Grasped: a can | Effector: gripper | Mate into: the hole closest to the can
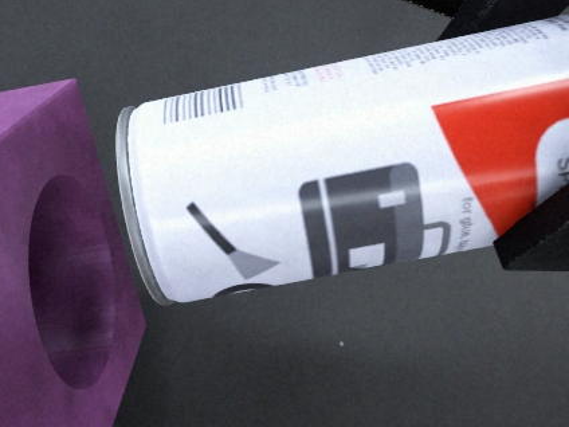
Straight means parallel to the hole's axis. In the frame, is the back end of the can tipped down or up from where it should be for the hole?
up
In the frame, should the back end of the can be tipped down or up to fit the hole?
down
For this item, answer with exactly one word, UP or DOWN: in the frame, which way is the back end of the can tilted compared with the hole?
UP
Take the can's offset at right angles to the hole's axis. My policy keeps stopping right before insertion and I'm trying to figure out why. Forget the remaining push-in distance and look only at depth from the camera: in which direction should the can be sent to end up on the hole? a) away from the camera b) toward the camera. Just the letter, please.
b
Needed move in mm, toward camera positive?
5.6 mm
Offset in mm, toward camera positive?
-5.6 mm
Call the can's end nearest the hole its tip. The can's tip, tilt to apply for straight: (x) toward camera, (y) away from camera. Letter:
y
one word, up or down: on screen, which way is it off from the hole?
up
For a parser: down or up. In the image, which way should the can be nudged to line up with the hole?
down
